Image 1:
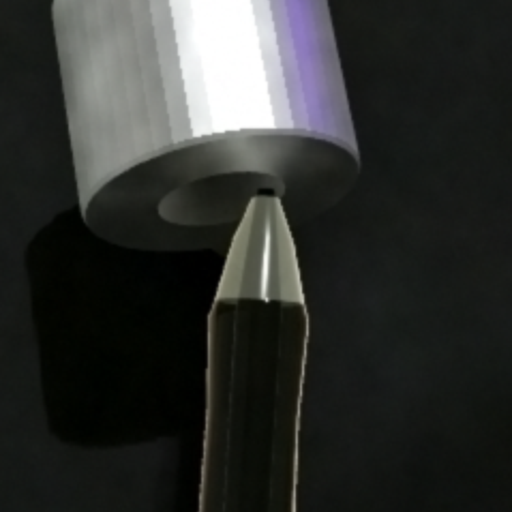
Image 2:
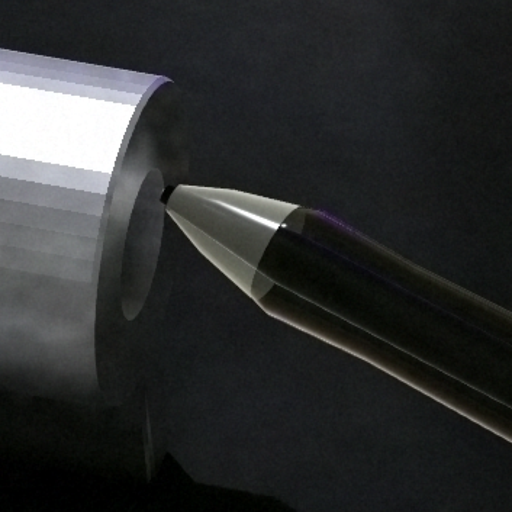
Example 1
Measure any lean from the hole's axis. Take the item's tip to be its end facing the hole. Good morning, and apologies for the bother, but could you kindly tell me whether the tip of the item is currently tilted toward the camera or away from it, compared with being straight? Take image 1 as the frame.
Toward
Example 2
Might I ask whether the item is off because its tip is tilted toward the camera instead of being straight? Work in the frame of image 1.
Yes
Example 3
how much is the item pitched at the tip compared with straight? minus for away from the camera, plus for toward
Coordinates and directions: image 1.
+10.8°
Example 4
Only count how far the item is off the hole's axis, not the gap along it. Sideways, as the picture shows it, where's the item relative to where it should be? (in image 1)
Too far right
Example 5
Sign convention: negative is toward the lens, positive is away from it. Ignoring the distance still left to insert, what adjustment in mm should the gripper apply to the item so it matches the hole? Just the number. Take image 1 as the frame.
2
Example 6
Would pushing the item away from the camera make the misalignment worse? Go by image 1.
No
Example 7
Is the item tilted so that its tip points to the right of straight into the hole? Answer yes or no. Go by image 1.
yes
